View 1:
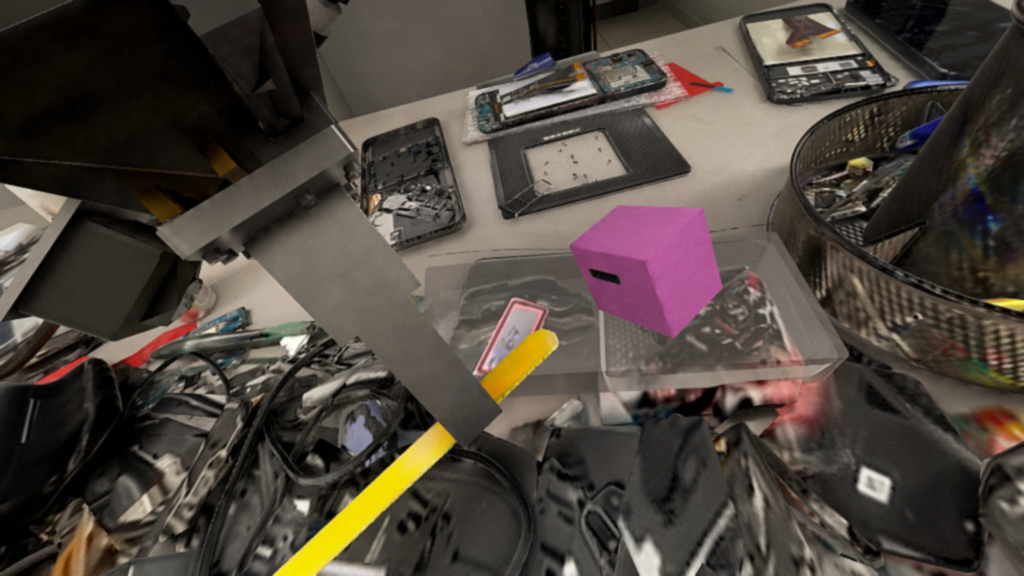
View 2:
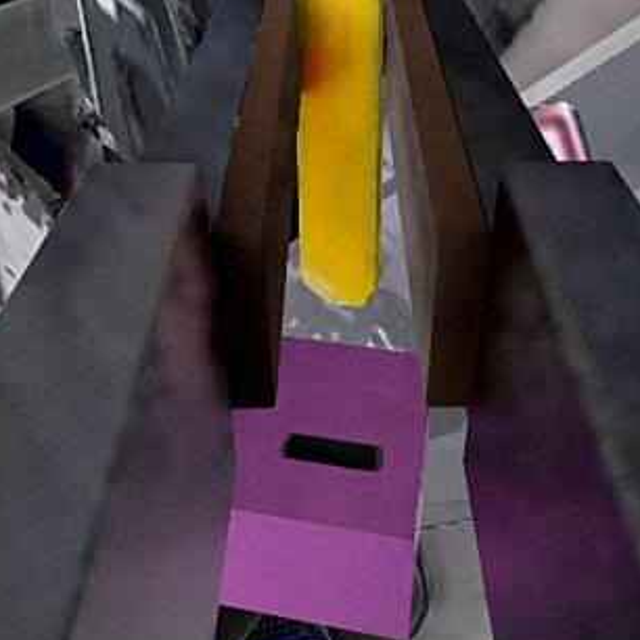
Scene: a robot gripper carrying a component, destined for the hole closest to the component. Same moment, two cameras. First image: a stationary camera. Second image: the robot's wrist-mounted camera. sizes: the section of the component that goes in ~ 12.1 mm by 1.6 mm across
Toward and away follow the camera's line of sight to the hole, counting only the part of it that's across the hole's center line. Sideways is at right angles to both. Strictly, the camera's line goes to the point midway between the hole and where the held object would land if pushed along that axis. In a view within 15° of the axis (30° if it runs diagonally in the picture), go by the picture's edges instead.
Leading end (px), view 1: (553, 331)
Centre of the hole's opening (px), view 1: (604, 276)
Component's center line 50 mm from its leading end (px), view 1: (445, 432)
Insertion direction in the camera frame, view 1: [0.74, -0.61, 0.28]
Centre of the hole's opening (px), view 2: (332, 452)
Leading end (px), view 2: (337, 304)
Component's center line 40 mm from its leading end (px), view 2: (333, 46)
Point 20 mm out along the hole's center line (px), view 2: (328, 367)
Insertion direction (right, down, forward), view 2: [0.02, 0.85, 0.53]
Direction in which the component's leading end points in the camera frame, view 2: [0.01, 0.86, 0.51]
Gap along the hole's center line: 28.6 mm
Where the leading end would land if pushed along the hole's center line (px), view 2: (341, 431)
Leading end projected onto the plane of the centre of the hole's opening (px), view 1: (606, 284)
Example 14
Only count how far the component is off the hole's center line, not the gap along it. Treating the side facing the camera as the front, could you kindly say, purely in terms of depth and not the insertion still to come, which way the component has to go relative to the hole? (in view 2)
Toward the front
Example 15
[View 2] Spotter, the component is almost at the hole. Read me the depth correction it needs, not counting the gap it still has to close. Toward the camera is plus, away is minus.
+3.7 mm
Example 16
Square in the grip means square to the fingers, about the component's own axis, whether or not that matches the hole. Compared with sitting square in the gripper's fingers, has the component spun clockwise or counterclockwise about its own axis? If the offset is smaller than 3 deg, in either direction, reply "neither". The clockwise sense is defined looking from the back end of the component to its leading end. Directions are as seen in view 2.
Clockwise
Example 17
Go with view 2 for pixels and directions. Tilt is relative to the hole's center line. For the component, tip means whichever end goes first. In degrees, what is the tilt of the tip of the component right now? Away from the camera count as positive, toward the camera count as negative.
-2°
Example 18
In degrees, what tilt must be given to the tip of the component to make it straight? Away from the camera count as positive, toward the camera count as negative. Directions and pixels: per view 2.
+2°
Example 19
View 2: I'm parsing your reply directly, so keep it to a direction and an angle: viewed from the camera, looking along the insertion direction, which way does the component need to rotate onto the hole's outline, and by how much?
counterclockwise 15°
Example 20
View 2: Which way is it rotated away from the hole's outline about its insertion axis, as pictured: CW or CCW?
CW
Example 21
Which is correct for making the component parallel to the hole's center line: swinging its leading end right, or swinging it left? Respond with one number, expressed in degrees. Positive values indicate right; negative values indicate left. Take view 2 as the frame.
+1
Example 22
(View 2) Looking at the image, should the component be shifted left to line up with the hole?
Yes
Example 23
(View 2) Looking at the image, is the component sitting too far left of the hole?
No
